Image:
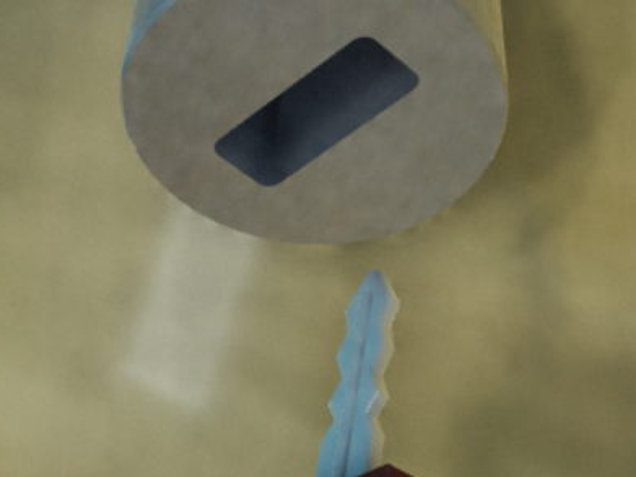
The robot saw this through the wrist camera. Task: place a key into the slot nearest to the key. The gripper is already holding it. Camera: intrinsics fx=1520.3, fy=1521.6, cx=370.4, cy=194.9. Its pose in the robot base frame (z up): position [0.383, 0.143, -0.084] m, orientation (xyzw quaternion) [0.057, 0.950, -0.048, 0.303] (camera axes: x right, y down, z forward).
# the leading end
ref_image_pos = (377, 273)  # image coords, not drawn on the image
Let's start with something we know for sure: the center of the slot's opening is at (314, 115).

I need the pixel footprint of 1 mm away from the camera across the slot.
9.4
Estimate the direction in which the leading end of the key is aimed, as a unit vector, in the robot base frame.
[0.07, -0.89, -0.45]
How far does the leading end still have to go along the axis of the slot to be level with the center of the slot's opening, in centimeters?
0.9 cm
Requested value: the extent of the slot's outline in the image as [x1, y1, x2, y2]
[207, 31, 425, 190]
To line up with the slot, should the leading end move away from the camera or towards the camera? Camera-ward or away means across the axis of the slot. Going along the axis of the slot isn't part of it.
towards
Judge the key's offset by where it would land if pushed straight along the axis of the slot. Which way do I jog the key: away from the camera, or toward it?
toward
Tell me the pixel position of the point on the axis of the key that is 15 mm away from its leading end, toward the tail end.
(350, 450)
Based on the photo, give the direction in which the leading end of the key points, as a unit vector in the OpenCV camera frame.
[0.13, -0.85, 0.52]
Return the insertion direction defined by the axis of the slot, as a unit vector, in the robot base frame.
[0.30, -0.79, -0.53]
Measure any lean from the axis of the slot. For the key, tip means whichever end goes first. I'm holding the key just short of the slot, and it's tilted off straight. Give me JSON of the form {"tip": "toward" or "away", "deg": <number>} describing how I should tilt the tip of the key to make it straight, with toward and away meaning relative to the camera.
{"tip": "away", "deg": 13.2}
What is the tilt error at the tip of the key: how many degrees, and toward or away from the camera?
13.2° toward the camera
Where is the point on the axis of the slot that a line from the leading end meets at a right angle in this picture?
(311, 193)
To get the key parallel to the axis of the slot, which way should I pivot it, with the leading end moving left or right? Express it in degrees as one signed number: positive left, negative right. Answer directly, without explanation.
+7.2
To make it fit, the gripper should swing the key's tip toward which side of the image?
Left
